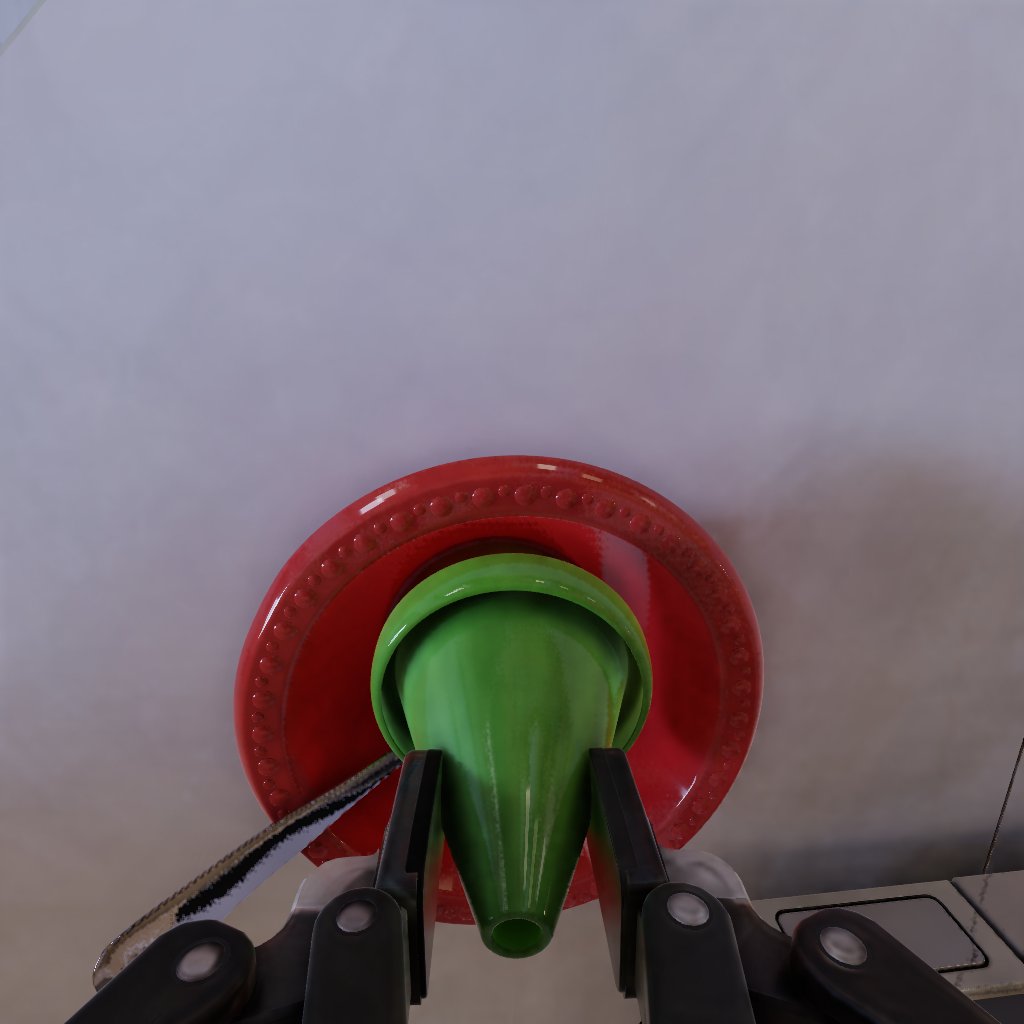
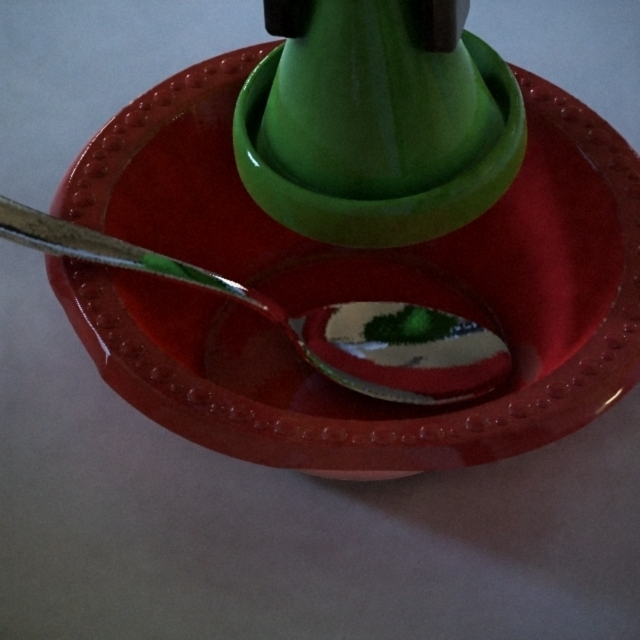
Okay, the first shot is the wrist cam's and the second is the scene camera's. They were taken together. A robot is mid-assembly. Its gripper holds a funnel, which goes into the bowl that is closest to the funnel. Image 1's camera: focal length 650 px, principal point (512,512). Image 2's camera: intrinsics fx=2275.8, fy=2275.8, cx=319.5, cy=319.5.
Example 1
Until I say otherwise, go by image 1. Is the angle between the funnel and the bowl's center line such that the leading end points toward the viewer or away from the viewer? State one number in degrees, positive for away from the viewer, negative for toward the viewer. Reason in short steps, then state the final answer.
If it were straight, the funnel would be seen about 32° from end-on
It's seen about 37° from end-on
Its rear end leans 37 - 32 = 5° away from the viewer, so its leading end points toward the viewer
Answer: -5
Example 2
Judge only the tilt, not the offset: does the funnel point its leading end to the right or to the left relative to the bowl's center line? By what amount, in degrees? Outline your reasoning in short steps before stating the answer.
Leading end at (511,670)
50 mm back along its center line: (516,835)
If it were straight, that would be at (543,812)
The difference has a component of 30.7 px to the left
At about 5.34 px/mm, that's 30.7 / 5.34 = 5.7 mm
Its rear end leans asin(5.7 / 50) = 7° that way, so its leading end points to the right
Answer: 7 degrees right
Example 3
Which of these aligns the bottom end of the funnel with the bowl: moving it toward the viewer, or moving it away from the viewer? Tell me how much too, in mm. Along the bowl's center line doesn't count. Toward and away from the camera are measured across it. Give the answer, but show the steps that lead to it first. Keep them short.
Image 1: leading end at (511,670), bowl at (512,728)
Image 2: leading end at (380,143), bowl at (364,223)
Let g be the gap along the axis, d the offset away from image 1's camera, and s the offset to the right in image 1
s ≈ 3.0 mm
In image 1 it looks -14.1 mm out along the axis: 0.6 g + 0.8 d - 0.01 s = -14.1
In image 2 it looks 19.3 mm out along the axis: 0.74 g - 0.68 d + 0.01 s = 19.3
Solving: g = 5.8 mm, d = -22.0 mm
Answer: 22.0 mm away
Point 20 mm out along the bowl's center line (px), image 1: (521,777)
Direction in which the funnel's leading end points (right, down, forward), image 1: [-0.02, -0.40, 0.92]
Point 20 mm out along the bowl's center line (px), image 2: (368,159)
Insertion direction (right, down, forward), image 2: [-0.03, 0.71, 0.71]
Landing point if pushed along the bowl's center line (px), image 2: (379,162)
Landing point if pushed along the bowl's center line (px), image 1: (509,658)
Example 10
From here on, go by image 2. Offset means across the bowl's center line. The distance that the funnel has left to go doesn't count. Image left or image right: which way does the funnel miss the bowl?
Image right
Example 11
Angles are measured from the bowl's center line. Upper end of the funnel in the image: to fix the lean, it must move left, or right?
right
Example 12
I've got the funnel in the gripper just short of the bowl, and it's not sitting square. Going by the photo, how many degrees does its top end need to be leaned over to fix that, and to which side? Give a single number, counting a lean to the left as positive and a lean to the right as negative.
-7°
